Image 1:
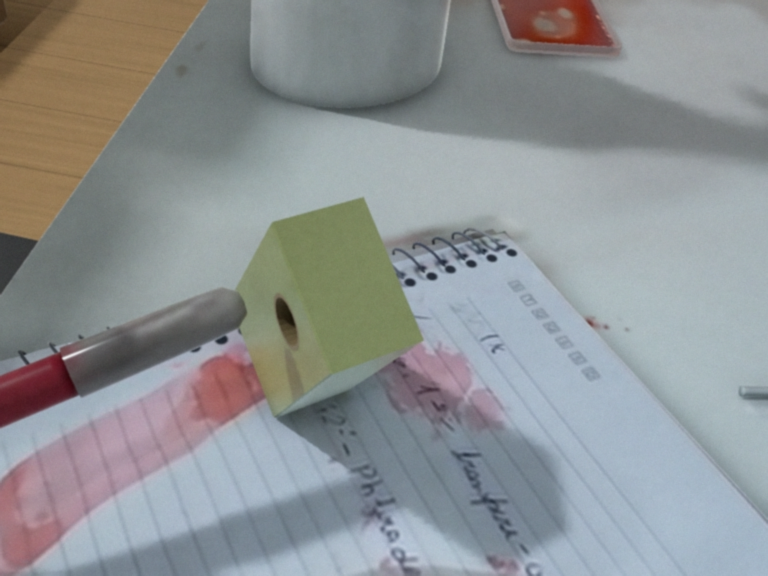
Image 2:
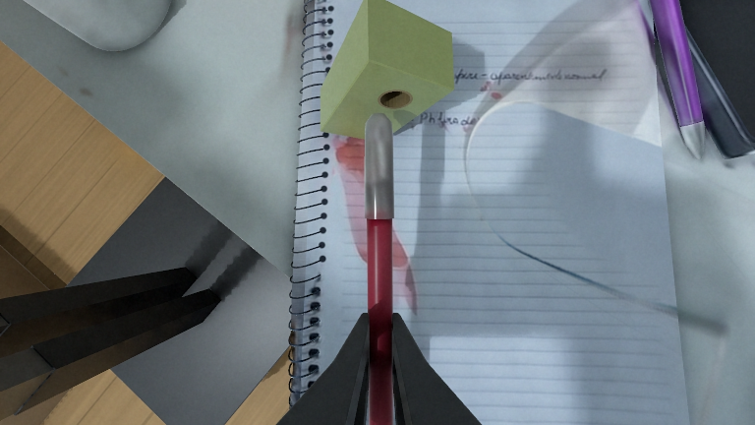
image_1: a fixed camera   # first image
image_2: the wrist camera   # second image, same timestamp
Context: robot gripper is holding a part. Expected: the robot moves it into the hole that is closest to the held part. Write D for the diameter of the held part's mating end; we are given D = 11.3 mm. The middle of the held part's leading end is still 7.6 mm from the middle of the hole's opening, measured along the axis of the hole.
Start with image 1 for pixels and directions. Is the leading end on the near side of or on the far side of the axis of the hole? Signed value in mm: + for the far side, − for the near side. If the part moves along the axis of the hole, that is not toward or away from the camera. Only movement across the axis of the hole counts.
1.5
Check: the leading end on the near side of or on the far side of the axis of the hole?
Far side
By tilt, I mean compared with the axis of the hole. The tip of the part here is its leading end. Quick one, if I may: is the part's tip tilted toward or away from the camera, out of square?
Toward
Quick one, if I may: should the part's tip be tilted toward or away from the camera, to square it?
Away
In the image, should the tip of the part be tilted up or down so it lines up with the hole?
down
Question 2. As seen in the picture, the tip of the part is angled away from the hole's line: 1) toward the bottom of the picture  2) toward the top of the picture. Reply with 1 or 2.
2
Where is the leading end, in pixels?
[244, 301]
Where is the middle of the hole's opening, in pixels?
[286, 322]
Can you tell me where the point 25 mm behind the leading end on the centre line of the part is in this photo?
[140, 344]
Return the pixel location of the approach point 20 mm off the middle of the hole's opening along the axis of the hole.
[204, 349]
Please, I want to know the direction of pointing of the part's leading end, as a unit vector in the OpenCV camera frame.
[0.88, -0.38, 0.30]
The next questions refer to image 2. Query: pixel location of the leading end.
[378, 114]
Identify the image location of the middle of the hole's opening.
[395, 100]
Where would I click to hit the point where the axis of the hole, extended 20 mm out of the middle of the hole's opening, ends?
[396, 147]
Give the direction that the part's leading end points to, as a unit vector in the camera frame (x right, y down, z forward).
[-0.01, -1.00, -0.06]
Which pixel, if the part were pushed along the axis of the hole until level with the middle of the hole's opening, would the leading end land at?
[378, 95]
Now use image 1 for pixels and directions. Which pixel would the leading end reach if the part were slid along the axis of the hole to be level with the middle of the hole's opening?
[274, 292]
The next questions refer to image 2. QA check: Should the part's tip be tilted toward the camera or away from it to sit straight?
The tip should be tilted 8° away from the camera.
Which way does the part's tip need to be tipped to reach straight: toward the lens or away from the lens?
Away from the lens, by 8°.
